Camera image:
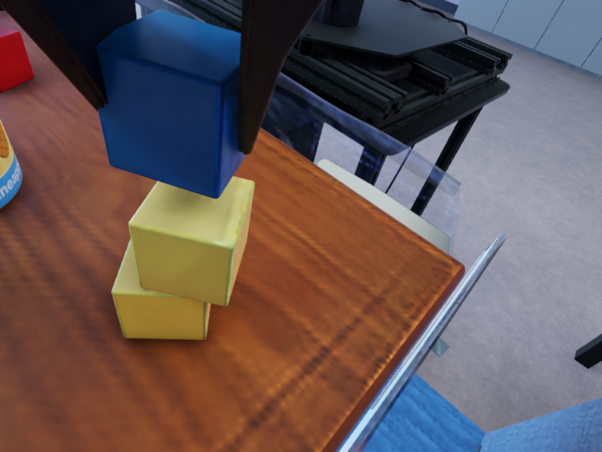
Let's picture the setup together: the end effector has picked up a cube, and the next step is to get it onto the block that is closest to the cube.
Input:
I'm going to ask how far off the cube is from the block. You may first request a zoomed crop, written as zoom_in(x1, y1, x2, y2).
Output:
zoom_in(0, 0, 360, 360)
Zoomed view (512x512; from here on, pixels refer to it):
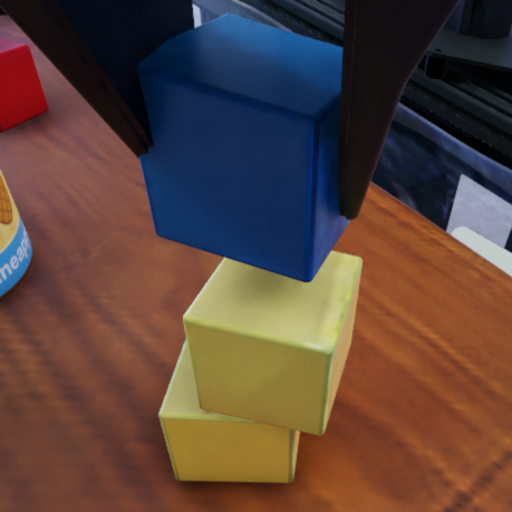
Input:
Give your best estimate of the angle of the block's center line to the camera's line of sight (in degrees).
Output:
49
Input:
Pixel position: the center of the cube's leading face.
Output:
(270, 218)
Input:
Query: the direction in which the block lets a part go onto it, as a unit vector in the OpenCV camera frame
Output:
[-0.19, 0.71, 0.68]
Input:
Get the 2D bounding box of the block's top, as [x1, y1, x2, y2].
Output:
[177, 228, 364, 352]
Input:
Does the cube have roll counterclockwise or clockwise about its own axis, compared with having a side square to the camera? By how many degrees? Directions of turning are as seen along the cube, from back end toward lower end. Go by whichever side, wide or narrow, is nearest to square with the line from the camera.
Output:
27° clockwise
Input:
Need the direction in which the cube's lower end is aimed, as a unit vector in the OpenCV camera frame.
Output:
[-0.19, 0.70, 0.69]
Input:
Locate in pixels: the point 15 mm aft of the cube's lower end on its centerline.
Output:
(268, 145)
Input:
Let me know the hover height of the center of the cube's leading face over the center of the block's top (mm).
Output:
14.0
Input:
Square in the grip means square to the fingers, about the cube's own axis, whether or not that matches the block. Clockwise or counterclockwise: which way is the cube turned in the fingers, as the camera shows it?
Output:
clockwise
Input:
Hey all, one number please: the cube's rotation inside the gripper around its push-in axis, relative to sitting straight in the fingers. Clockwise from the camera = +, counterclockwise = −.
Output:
12°
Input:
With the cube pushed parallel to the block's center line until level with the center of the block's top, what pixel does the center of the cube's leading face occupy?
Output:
(271, 273)
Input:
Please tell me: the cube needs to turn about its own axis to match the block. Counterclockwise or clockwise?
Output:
counterclockwise
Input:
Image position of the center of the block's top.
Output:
(281, 284)
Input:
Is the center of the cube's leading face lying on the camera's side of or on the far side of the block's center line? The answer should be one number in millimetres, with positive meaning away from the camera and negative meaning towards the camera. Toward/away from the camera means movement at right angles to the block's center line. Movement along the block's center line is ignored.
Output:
3.3
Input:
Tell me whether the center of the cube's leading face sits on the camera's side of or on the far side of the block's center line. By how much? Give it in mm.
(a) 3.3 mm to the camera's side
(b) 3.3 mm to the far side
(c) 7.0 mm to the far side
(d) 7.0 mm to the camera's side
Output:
b
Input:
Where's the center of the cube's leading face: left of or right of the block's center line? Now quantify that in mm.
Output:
2.0 mm left
